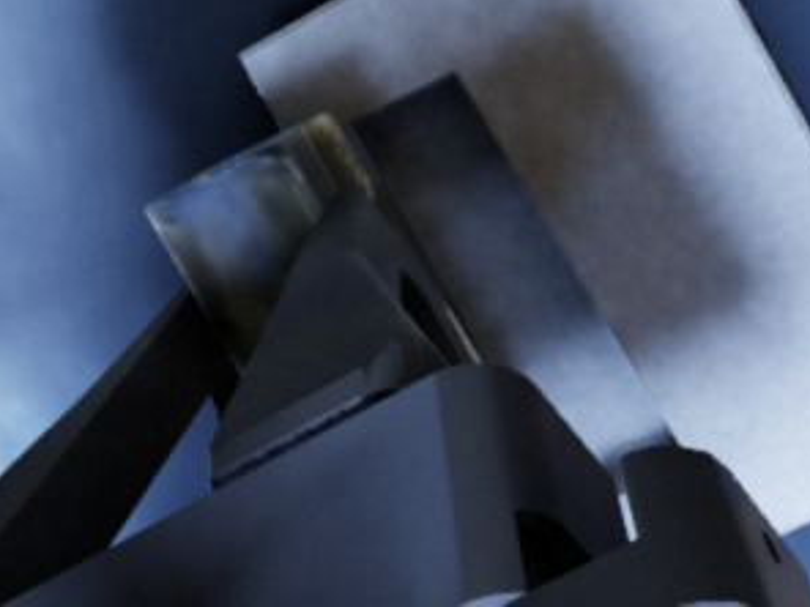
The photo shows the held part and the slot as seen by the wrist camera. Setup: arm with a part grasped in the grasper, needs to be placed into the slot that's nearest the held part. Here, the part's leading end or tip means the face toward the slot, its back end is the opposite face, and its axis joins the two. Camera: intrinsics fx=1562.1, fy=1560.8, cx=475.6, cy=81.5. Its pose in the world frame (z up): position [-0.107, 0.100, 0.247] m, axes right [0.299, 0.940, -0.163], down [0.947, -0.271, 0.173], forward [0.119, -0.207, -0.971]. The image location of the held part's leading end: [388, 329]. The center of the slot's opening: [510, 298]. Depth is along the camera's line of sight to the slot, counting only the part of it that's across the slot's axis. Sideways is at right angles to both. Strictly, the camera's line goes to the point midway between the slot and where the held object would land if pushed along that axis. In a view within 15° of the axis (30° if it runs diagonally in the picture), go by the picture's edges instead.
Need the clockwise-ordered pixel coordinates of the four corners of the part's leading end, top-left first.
[215, 166], [335, 99], [561, 493], [439, 553]
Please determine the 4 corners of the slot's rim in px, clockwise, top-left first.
[329, 132], [458, 60], [690, 465], [559, 527]
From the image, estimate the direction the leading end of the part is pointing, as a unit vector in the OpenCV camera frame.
[0.14, -0.13, 0.98]
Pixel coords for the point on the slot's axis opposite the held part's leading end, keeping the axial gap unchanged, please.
[507, 304]
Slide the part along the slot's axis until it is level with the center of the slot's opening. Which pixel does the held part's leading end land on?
[392, 323]
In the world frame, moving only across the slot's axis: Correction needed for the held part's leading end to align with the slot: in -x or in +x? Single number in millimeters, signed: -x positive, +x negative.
-0.7
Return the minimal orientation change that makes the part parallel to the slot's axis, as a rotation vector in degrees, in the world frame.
[2, 2, 0]
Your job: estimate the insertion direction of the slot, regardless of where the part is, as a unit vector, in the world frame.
[0.00, 0.00, -1.00]
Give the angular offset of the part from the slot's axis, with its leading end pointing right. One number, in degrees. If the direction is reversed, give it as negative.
0
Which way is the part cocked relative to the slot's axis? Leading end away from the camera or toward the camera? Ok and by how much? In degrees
Away, 3 degrees
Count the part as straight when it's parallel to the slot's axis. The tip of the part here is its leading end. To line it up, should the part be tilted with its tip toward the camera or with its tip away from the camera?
Tilt it 3° with its tip toward the camera.
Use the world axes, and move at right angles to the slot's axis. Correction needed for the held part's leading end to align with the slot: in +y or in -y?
+y
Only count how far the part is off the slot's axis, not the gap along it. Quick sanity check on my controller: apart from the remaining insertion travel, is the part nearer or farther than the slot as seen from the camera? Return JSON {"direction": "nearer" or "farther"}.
{"direction": "farther"}
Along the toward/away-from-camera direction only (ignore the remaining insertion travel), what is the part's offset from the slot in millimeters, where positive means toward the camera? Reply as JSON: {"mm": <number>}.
{"mm": -12.0}
